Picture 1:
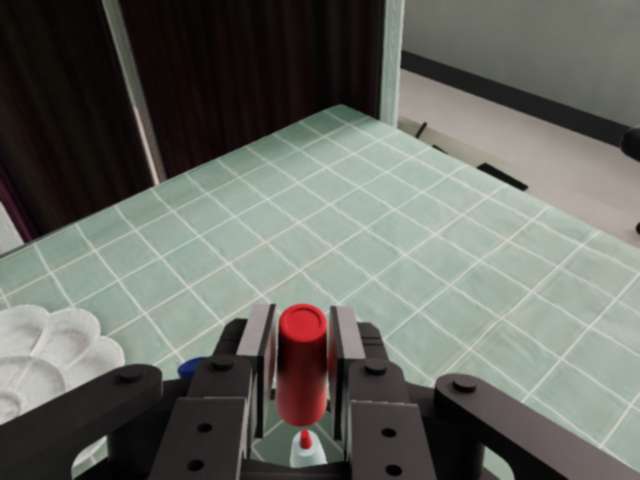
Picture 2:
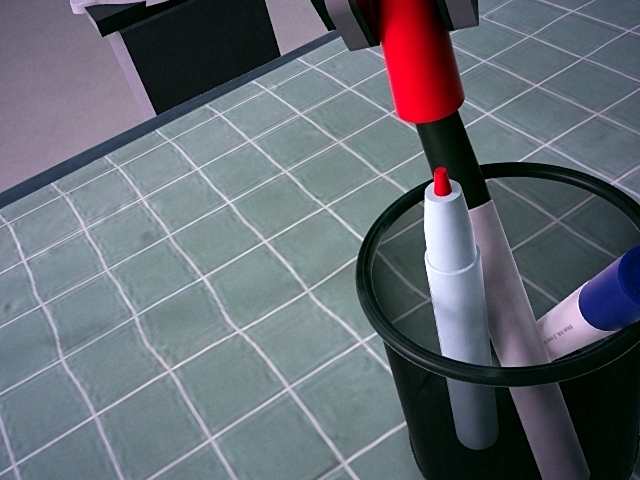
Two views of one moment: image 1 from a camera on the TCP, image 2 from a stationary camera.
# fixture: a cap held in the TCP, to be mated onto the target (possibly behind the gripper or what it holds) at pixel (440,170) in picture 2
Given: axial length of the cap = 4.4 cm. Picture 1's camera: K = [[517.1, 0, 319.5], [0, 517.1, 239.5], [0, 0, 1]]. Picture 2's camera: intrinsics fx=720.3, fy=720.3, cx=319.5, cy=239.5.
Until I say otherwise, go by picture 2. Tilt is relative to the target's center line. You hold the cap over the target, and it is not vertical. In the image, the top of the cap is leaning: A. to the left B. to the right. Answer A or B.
A
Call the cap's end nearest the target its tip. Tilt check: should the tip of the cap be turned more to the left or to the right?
left
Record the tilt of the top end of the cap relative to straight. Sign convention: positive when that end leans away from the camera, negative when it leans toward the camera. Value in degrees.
3°
